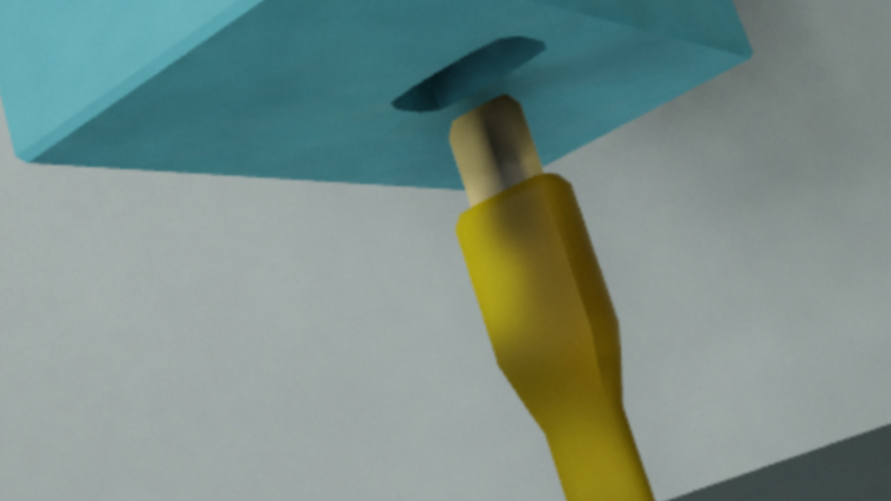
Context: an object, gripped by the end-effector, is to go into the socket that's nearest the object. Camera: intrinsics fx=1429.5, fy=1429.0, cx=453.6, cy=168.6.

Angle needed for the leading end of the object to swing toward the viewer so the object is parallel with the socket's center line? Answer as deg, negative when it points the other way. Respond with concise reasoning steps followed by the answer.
If it were straight, the object would be seen about 72° from end-on
It's seen about 72° from end-on
Its back end leans 72 - 72 = 0°
Answer: 0
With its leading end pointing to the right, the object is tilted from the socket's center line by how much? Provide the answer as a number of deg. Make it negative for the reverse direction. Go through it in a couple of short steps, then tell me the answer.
Leading end at (480, 109)
20 mm back along its center line: (565, 365)
If it were straight, that would be at (568, 364)
The difference has a component of 3.3 px to the left
At about 14.19 px/mm, that's 3.3 / 14.19 = 0.2 mm
Its back end leans asin(0.2 / 20) = 1° that way, so its leading end points to the right
Answer: +1
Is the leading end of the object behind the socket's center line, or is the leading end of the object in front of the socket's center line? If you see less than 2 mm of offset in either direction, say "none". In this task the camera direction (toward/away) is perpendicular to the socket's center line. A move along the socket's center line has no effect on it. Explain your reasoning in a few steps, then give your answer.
Leading end at (480, 109), socket at (468, 75)
Gap along the axis ≈ 1.2 mm
Pushed straight in, it lands at (475, 95)
Its miss has a component of 21.2 px away from the viewer
Scale that way ≈ 4.45 px/mm
Offset = 21.2 / 4.45 = 4.8 mm
Answer: Behind
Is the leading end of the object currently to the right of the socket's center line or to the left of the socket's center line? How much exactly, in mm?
0.0 mm
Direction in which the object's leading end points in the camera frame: [-0.29, -0.91, 0.28]
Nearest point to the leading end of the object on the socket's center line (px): (473, 90)
